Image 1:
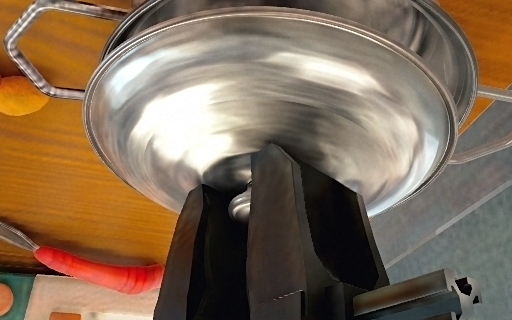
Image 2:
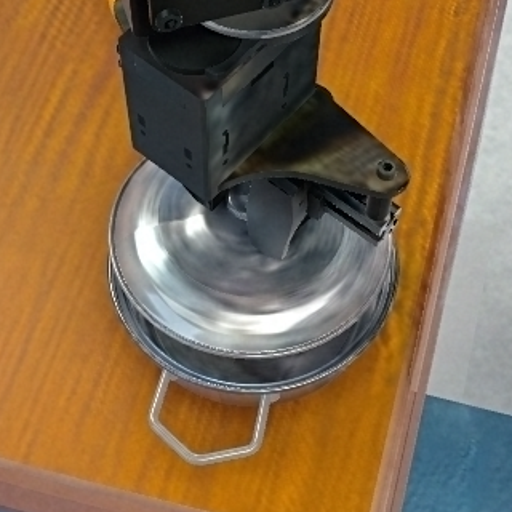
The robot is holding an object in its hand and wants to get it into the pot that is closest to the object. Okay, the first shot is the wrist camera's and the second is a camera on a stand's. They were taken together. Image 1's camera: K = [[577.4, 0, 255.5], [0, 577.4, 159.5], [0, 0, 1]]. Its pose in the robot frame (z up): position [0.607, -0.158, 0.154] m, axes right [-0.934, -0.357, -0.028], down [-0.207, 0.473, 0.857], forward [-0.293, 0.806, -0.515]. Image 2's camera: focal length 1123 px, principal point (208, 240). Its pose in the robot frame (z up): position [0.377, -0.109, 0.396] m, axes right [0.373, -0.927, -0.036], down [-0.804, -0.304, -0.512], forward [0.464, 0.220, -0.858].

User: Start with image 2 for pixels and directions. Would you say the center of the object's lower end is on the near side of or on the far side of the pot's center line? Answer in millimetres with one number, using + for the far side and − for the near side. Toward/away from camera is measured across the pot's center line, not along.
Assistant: 4.1
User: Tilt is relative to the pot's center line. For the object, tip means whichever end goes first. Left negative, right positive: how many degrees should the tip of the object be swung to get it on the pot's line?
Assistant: 2°
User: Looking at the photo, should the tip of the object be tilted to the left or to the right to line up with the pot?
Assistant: To the right.
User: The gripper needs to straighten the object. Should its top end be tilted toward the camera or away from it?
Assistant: toward
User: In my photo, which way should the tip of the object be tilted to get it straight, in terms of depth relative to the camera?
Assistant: Away from the camera
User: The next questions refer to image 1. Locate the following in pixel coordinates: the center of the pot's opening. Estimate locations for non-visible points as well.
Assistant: (284, 112)
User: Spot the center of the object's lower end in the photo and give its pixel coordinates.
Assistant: (268, 138)
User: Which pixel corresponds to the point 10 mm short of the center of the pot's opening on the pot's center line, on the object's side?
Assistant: (284, 143)
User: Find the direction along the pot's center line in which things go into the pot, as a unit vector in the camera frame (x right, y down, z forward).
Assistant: [0.03, -0.86, 0.52]
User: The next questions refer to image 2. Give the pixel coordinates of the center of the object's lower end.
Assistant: (252, 235)
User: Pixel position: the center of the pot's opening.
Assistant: (252, 258)
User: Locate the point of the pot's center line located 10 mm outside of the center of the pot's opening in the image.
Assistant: (252, 243)
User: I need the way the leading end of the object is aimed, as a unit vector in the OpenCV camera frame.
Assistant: [0.01, 0.54, 0.84]
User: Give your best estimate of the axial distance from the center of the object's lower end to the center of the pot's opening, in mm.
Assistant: 8.6
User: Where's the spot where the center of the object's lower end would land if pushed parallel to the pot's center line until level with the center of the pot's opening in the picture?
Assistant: (252, 248)
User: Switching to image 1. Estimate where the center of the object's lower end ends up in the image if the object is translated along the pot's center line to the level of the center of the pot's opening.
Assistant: (269, 111)
